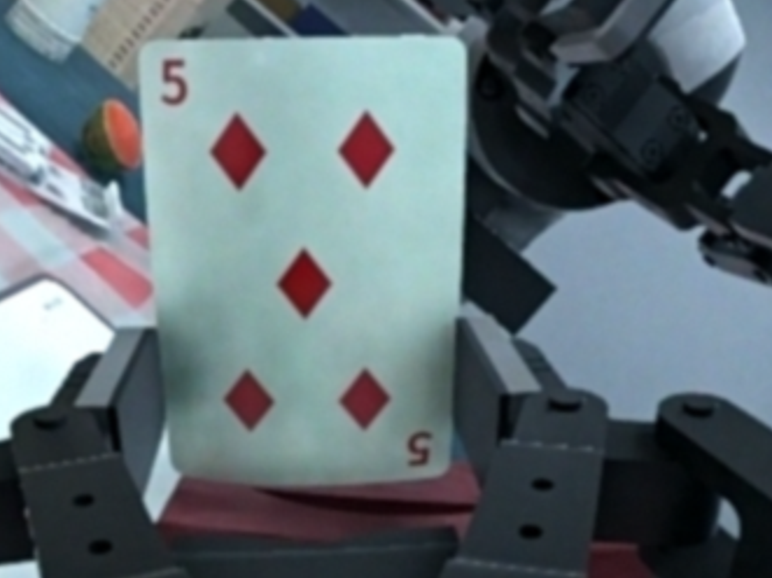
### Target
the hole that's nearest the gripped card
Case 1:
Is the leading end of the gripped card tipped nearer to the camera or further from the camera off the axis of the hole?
further
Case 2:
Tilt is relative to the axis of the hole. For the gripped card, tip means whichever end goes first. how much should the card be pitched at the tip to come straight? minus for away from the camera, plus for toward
+14°
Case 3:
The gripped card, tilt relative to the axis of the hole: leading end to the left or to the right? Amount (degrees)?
right, 4°
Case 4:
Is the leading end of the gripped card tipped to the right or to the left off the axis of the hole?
right
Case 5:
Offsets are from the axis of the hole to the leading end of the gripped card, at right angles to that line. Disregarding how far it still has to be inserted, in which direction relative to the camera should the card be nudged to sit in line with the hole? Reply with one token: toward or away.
away
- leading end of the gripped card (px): [308, 481]
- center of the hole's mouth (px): [400, 507]
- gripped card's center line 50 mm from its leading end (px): [304, 245]
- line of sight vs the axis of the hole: 68°
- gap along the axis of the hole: 5.8 mm
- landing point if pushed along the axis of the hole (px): [306, 507]
